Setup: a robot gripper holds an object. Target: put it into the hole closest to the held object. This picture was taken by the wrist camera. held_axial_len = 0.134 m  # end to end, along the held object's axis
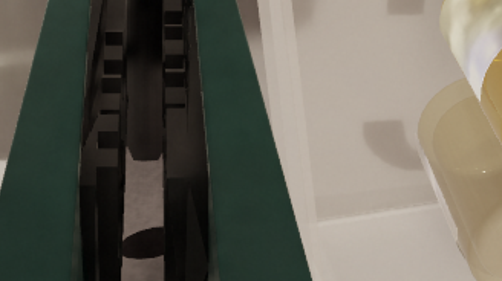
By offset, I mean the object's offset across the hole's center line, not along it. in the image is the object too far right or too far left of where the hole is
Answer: too far right
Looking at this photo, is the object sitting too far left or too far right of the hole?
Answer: It's sitting too far right.
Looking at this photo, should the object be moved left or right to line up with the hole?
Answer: It should be moved left.
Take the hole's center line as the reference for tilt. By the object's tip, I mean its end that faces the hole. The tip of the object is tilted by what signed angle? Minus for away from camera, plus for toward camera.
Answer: +8°
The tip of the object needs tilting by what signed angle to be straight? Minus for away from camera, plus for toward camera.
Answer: -8°
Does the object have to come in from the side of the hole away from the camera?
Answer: Yes
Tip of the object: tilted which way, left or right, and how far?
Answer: 9° to the left
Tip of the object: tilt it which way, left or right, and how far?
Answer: 9° to the right
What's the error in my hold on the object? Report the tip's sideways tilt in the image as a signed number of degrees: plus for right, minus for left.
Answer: -9°
